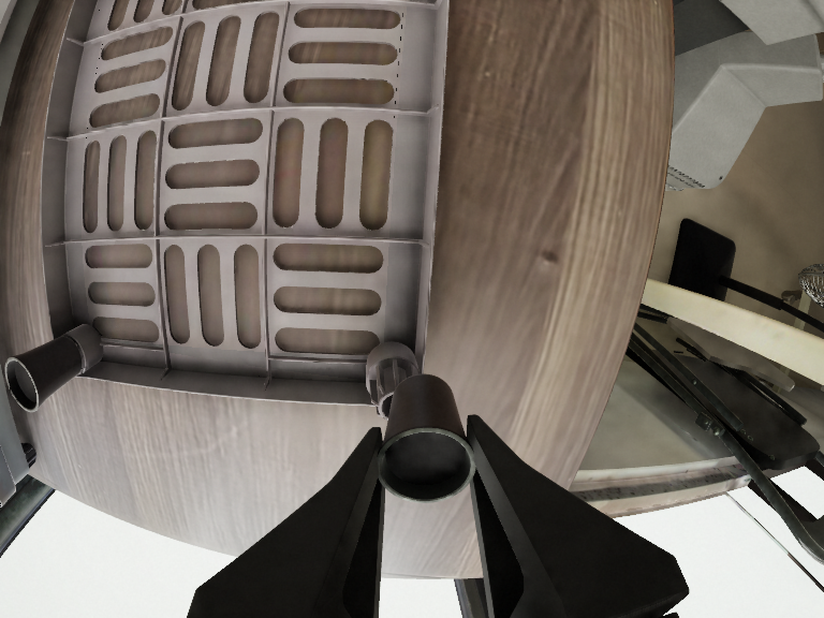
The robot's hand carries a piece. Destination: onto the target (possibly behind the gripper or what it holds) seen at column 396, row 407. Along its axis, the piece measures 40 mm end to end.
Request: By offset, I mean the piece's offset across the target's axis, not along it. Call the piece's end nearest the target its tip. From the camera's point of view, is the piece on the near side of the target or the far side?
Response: The near side.
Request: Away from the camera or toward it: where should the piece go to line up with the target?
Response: Away from it
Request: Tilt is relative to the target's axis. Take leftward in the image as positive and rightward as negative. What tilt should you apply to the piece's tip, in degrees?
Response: 6°
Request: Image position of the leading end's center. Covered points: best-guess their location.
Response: [423, 399]
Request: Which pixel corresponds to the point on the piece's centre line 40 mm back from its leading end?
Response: [426, 469]
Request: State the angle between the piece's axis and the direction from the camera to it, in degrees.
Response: 29 degrees
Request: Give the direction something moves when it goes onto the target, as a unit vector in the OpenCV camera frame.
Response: [-0.11, -0.26, 0.96]
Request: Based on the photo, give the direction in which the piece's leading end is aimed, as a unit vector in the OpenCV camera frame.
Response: [0.00, -0.26, 0.97]
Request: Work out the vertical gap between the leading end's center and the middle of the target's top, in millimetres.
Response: 3.9 mm
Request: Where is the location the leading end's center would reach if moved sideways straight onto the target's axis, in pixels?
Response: [397, 412]
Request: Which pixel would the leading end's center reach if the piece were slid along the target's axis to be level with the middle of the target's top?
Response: [421, 394]
